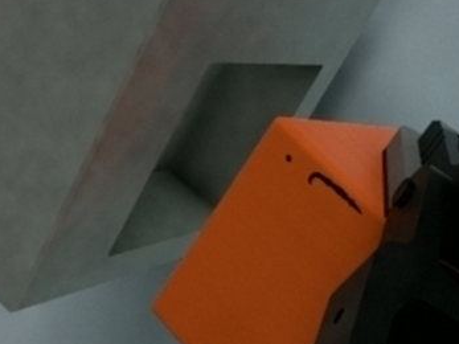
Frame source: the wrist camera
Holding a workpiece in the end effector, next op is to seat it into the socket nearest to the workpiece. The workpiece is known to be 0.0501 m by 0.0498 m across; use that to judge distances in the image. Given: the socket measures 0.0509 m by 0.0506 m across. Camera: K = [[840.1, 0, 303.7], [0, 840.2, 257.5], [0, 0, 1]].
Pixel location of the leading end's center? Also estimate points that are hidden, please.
[277, 211]
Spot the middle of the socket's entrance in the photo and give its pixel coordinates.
[221, 155]
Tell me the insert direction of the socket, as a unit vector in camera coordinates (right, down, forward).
[-0.73, -0.63, 0.25]
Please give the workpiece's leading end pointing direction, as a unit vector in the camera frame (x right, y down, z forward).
[-0.66, -0.67, 0.33]
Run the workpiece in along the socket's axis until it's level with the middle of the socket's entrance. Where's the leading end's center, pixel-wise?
[206, 151]
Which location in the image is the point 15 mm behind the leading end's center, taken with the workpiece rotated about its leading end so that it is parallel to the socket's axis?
[328, 254]
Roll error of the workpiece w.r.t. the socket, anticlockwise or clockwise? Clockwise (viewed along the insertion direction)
clockwise
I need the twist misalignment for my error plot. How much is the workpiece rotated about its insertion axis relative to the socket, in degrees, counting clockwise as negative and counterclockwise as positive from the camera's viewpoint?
-2.0°
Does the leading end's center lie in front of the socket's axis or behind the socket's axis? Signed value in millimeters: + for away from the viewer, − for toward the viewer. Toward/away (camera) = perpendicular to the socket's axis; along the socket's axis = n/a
-8
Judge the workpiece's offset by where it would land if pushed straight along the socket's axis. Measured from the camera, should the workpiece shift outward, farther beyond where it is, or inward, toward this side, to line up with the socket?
Outward
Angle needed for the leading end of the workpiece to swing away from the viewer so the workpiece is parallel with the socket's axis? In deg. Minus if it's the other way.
-5.1
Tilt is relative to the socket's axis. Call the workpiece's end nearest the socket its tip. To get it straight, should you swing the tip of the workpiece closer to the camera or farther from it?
closer
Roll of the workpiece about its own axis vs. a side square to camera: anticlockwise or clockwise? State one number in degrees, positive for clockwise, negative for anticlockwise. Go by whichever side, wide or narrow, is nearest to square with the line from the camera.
-24.7
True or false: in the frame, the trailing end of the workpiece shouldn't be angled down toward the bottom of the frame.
True
